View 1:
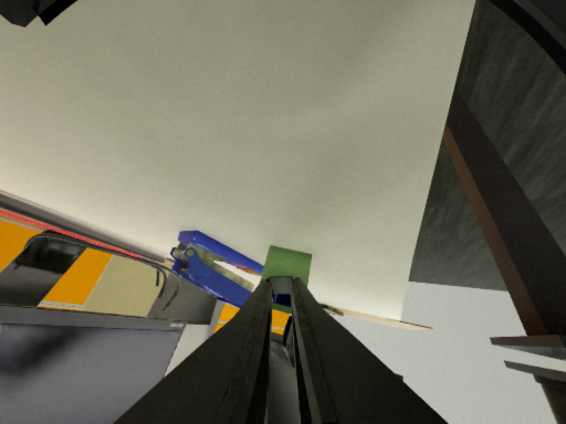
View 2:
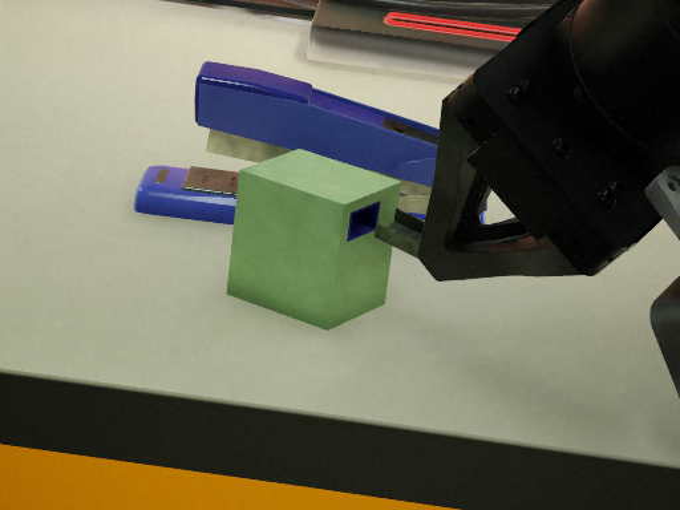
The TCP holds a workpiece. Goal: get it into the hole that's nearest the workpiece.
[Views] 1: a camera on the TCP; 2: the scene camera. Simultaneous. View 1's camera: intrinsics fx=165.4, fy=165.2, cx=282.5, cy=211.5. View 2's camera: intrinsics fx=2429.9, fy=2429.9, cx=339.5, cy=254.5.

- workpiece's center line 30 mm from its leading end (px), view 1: (281, 283)
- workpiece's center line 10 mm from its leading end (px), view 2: (411, 235)
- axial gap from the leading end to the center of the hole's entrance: 7 mm
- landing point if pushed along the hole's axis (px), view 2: (368, 216)
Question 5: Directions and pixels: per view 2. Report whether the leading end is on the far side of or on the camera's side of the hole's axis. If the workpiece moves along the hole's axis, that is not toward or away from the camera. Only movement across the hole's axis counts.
far side
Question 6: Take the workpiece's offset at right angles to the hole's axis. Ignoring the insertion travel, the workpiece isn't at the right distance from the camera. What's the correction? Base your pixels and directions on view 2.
Bring it closer to the camera.
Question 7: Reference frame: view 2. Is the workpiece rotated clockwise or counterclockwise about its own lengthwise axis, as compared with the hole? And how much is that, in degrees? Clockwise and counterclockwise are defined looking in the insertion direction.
counterclockwise, 13 deg
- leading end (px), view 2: (385, 222)
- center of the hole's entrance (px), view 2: (363, 221)
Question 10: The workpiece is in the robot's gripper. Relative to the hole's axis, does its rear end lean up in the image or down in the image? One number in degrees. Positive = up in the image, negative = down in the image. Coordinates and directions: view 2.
-7
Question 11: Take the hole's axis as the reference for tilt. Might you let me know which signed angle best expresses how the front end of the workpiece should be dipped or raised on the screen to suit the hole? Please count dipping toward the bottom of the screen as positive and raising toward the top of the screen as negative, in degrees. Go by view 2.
+7°
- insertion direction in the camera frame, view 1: [0.01, 0.51, 0.86]
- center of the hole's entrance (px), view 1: (286, 297)
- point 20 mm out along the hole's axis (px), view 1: (286, 295)
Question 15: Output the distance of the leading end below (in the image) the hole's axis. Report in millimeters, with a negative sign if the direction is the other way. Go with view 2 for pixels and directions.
-2
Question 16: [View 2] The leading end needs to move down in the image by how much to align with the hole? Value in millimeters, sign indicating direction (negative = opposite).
2
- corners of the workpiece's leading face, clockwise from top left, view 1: (273, 293), (291, 293), (291, 302), (272, 302)
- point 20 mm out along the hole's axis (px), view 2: (415, 238)
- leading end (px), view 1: (282, 297)
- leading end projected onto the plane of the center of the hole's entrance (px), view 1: (282, 298)
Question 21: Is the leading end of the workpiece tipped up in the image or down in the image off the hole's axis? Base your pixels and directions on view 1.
down
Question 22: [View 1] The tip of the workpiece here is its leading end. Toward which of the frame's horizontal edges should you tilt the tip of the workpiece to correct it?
Toward the top edge
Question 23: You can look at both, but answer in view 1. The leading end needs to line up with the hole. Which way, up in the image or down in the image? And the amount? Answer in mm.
0 mm
